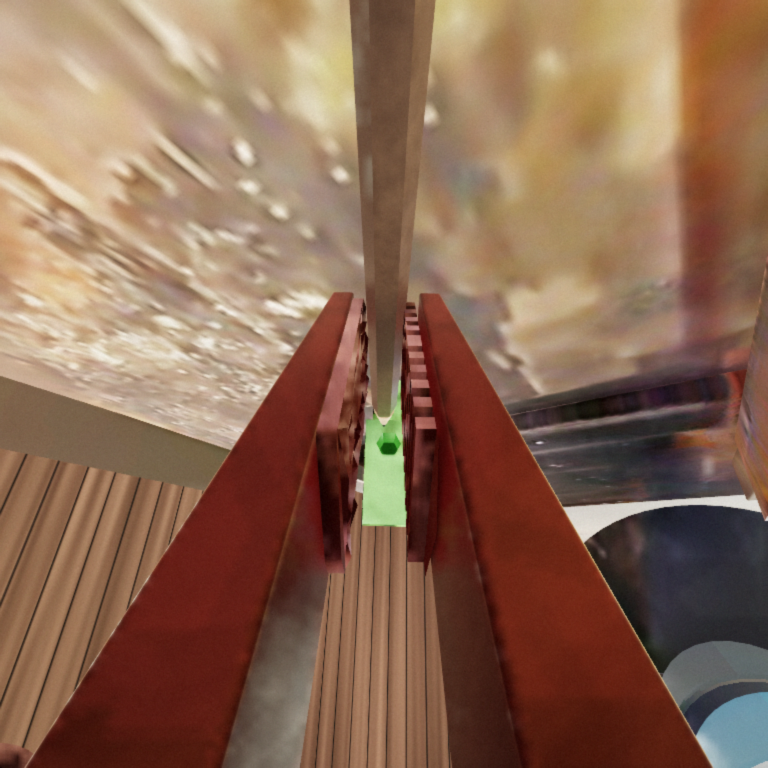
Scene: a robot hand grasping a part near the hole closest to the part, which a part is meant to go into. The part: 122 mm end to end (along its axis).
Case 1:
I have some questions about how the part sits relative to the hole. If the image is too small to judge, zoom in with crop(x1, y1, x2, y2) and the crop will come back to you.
crop(340, 390, 440, 490)
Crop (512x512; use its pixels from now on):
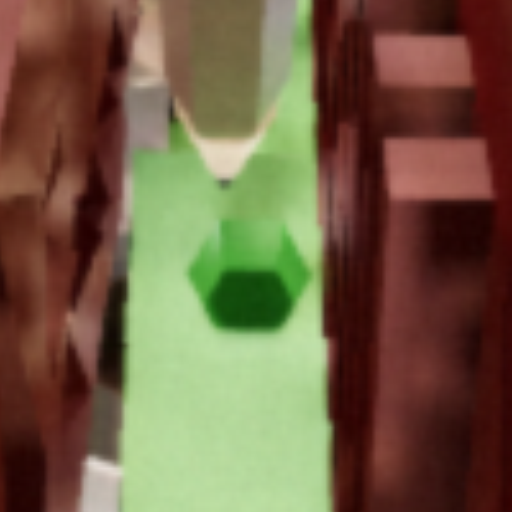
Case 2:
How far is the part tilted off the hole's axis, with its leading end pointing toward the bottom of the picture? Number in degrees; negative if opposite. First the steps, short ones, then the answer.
Leading end at (224, 184)
20 mm back along its center line: (226, 70)
If it were straight, that would be at (220, 126)
The difference has a component of 57.4 px toward the top of the picture
At about 17.45 px/mm, that's 57.4 / 17.45 = 3.3 mm
Its back end leans asin(3.3 / 20) = 9° that way, so its leading end points toward the bottom of the picture
Final answer: +9
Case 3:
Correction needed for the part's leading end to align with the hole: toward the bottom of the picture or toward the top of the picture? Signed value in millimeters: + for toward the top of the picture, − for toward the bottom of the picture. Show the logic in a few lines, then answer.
Leading end at (224, 184), hole at (249, 274)
Gap along the axis ≈ 0.6 mm
Pushed straight in, it lands at (224, 186)
Its miss has a component of 88.3 px toward the top of the picture
Scale that way ≈ 15.26 px/mm
Offset = 88.3 / 15.26 = 5.8 mm
Final answer: -5.8
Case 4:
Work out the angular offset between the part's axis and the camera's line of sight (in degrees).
19
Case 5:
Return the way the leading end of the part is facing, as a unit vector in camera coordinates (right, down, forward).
[-0.01, 0.42, 0.91]
